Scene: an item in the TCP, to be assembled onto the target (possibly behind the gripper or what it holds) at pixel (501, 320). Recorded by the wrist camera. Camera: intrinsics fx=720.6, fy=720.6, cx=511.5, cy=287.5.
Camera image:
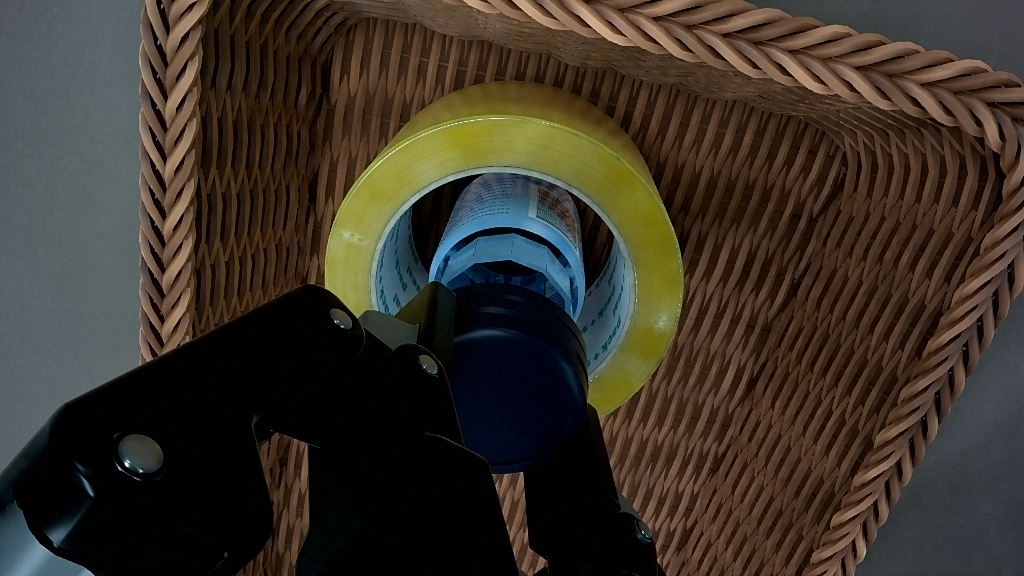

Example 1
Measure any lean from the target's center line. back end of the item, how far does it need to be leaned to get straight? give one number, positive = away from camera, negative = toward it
-8°
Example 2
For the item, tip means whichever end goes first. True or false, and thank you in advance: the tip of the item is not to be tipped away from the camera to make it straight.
False
